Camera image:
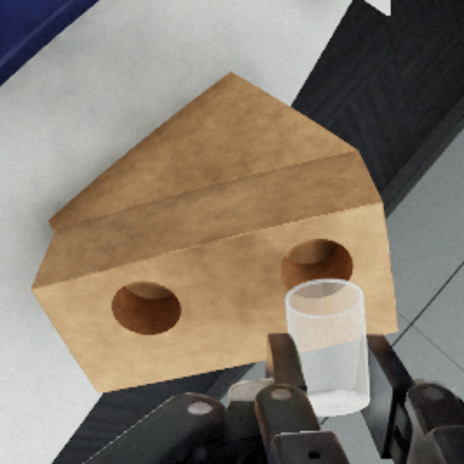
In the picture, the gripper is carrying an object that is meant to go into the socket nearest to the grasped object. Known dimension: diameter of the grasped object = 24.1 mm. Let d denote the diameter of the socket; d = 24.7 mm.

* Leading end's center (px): [324, 298]
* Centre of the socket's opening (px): [316, 269]
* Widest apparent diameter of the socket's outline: 74 px
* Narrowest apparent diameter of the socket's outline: 59 px
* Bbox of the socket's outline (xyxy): [279, 238, 353, 298]
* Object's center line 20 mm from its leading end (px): [328, 358]
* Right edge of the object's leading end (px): [363, 294]
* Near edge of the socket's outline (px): [310, 240]
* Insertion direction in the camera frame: [-0.01, -0.66, 0.75]
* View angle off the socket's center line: 38°
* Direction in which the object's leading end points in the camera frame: [0.01, -0.89, 0.45]
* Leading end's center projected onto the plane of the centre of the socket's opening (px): [316, 264]
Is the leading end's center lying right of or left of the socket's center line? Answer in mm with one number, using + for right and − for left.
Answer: 0.4
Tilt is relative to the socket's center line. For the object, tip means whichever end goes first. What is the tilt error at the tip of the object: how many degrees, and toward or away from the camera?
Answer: 21° toward the camera
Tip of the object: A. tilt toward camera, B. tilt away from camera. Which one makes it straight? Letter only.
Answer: B
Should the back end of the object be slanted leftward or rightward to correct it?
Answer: It should be slanted rightward.
